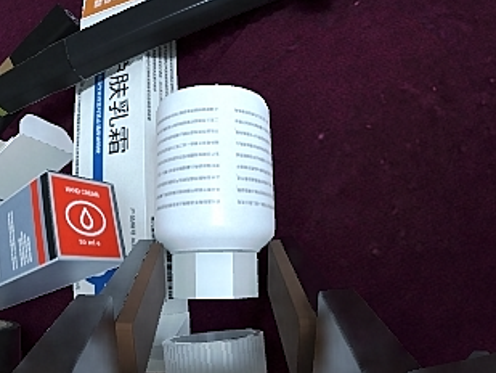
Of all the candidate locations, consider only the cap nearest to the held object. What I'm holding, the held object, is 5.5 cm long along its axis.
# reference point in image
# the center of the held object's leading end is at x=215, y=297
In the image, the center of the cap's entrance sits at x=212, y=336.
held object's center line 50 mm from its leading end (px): x=212, y=122
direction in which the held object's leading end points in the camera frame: [0.01, 0.96, -0.28]
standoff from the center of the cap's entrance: 11.6 mm
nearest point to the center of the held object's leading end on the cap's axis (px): x=208, y=297
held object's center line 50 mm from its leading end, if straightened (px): x=197, y=124
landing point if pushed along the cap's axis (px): x=219, y=339
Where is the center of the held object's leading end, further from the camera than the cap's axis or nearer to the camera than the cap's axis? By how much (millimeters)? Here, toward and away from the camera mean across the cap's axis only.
Unclear from this view: somewhere between 24.0 mm nearer and 5.0 mm nearer. A closer look or another angle would help.
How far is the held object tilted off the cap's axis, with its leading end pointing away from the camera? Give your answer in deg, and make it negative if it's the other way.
1
